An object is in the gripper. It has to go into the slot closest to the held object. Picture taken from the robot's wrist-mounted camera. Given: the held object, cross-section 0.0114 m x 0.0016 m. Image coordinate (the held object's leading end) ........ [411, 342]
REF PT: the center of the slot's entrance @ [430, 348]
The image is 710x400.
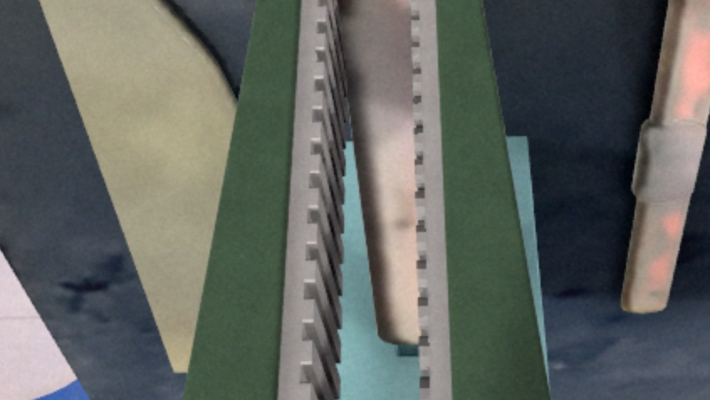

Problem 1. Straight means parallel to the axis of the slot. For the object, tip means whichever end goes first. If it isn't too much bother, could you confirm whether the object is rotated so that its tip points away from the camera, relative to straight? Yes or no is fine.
No

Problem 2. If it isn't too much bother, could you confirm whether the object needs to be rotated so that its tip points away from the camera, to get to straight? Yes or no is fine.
Yes

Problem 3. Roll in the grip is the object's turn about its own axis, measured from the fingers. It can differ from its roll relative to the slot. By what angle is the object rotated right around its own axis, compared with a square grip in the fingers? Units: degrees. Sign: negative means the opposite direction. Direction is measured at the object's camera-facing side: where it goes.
2.1

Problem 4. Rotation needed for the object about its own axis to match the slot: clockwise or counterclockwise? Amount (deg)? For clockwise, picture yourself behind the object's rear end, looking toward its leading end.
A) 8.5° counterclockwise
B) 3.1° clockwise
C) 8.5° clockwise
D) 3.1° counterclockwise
B

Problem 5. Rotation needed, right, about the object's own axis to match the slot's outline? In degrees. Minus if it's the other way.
-3.1

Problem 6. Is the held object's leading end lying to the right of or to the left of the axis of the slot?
Left

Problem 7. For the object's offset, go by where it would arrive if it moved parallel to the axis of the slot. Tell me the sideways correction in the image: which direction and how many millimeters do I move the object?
Right, 3 mm
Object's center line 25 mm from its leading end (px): [401, 239]
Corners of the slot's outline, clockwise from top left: [394, 342], [466, 340], [467, 355], [394, 357]
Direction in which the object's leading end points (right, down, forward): [0.07, 0.81, 0.58]
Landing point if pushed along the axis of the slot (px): [412, 347]
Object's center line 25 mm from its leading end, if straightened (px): [402, 262]
